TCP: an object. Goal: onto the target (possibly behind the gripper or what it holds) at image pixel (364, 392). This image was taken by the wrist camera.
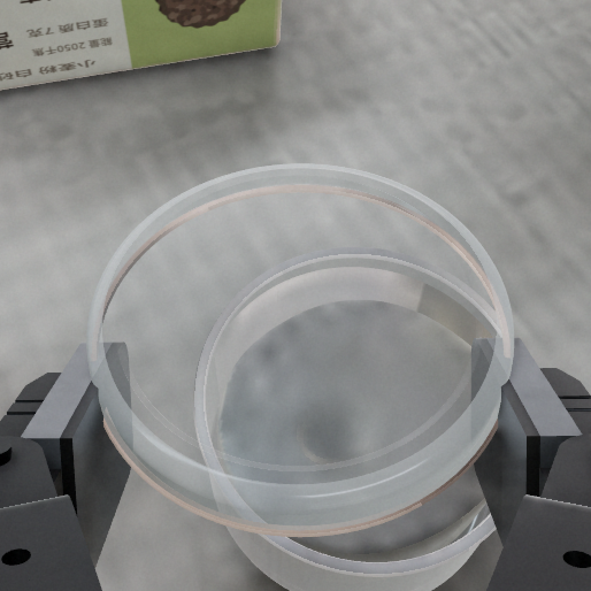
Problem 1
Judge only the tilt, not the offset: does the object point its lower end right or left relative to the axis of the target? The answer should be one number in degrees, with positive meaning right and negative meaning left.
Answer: +5
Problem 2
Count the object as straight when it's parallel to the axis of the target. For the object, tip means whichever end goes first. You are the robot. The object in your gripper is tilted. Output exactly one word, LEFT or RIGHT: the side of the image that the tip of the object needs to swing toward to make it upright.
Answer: LEFT
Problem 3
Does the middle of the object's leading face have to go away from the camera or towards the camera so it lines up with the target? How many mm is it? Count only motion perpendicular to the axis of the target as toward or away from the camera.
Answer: 3 mm away
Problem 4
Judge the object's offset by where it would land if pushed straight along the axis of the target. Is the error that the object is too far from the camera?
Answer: No
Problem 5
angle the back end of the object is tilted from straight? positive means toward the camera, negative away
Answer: -10°
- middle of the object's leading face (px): (297, 336)
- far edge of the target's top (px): (381, 245)
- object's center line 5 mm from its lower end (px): (297, 315)
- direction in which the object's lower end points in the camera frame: [0.07, 0.74, 0.67]
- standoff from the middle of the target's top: 24 mm
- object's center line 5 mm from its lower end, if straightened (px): (298, 321)
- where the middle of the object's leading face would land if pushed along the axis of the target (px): (293, 398)
